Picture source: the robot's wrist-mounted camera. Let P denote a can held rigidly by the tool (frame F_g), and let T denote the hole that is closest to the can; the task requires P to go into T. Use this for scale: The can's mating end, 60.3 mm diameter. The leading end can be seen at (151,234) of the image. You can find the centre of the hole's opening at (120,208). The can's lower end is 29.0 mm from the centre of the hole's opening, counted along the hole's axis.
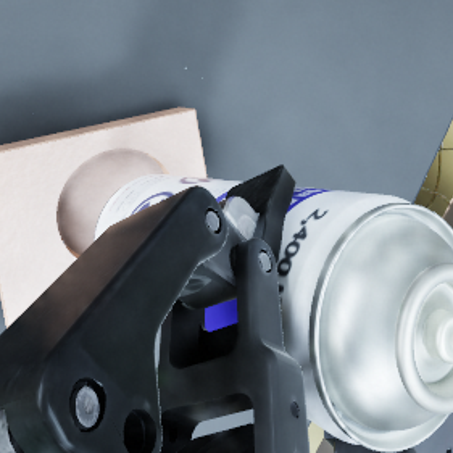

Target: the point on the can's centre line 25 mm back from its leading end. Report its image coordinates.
(171,241)

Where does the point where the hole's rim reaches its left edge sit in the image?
(56,215)

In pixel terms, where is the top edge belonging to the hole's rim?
(120,148)

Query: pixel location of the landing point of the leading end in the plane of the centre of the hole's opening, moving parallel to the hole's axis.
(137,221)

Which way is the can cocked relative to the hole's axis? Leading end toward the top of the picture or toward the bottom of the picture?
down

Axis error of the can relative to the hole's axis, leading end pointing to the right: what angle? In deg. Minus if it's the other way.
-7

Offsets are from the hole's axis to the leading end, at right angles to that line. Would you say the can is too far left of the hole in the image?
No

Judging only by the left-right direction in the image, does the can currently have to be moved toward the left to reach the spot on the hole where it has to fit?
Yes

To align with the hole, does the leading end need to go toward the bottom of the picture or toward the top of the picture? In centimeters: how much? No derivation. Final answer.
0.78 cm up

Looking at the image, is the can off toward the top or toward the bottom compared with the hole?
It's off toward the bottom of the image.
